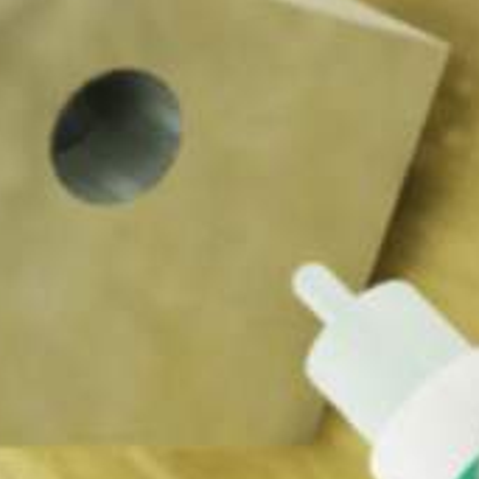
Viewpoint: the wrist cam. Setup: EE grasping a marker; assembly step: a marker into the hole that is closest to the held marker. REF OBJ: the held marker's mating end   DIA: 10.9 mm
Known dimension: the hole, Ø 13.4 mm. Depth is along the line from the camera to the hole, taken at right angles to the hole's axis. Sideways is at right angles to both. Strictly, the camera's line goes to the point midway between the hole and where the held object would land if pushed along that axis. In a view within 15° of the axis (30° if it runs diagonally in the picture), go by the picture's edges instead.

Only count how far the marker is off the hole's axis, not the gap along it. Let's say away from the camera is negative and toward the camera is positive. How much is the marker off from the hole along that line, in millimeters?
-2.1 mm
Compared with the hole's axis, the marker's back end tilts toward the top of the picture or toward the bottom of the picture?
down
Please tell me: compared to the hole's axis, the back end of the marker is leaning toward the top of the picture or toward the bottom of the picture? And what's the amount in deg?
10 degrees down
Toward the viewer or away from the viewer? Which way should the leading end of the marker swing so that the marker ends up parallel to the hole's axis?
away
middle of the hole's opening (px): (118, 138)
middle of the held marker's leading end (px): (300, 270)
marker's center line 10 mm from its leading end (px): (377, 349)
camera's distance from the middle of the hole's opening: 15.1 cm
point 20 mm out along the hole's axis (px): (235, 216)
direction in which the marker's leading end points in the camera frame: [-0.68, -0.64, 0.35]
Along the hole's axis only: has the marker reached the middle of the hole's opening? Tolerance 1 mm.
no
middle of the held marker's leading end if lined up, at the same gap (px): (289, 253)
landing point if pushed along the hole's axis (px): (130, 154)
